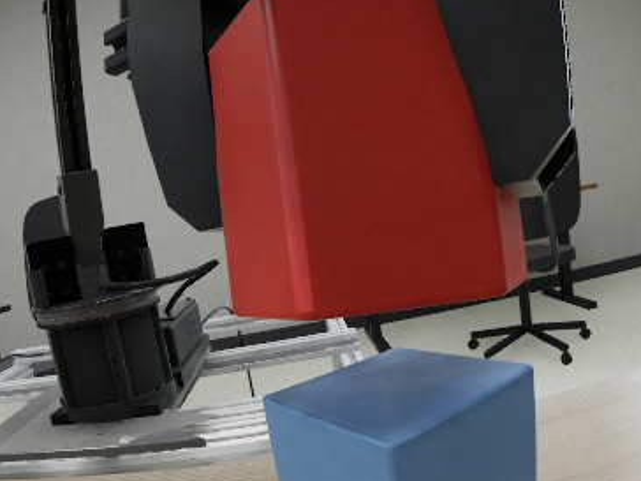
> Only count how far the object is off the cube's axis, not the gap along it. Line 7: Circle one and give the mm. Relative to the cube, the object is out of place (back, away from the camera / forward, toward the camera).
Back, away from the camera, 1.9 mm
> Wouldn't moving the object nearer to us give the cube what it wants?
Yes
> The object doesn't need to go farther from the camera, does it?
No, it doesn't.
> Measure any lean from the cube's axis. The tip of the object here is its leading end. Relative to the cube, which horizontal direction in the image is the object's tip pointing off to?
Left
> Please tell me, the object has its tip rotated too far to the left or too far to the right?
Too far to the left.
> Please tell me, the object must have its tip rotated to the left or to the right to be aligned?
To the right.
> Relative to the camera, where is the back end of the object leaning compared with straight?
Away from the camera
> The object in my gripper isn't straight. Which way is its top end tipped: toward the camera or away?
Away from the camera.
